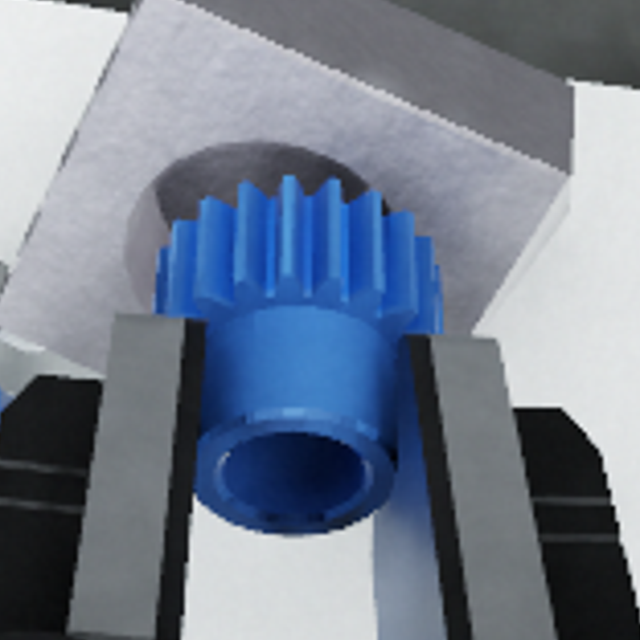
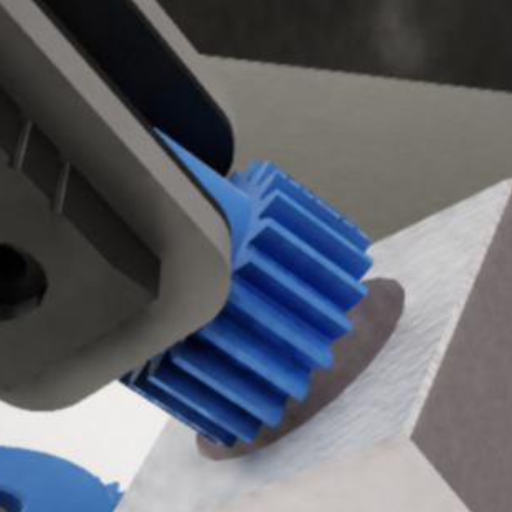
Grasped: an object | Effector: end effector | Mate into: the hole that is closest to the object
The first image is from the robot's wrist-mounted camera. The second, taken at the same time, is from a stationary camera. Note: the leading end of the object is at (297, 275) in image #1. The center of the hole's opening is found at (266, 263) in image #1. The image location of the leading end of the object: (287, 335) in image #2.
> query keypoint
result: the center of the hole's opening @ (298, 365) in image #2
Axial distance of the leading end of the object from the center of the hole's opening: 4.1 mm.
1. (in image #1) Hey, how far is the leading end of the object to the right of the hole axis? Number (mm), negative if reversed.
2.7
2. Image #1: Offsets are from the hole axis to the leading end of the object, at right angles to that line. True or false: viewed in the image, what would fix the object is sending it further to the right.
False
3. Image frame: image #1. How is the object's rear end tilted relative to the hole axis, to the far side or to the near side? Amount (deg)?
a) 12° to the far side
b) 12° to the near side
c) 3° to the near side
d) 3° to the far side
a
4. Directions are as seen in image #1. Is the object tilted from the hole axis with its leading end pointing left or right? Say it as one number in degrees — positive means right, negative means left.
-9
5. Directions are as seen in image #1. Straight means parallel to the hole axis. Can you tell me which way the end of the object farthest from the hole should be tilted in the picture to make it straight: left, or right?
Left
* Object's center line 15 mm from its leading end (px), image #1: (295, 421)
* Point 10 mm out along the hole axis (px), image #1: (247, 333)
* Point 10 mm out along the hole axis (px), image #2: (229, 283)
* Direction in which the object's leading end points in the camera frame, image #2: [0.74, 0.53, 0.41]
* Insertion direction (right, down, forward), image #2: [0.58, 0.73, 0.35]
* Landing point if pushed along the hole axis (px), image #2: (316, 369)
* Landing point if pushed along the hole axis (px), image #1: (304, 247)
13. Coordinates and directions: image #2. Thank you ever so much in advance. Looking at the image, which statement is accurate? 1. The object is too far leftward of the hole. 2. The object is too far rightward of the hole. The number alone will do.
2
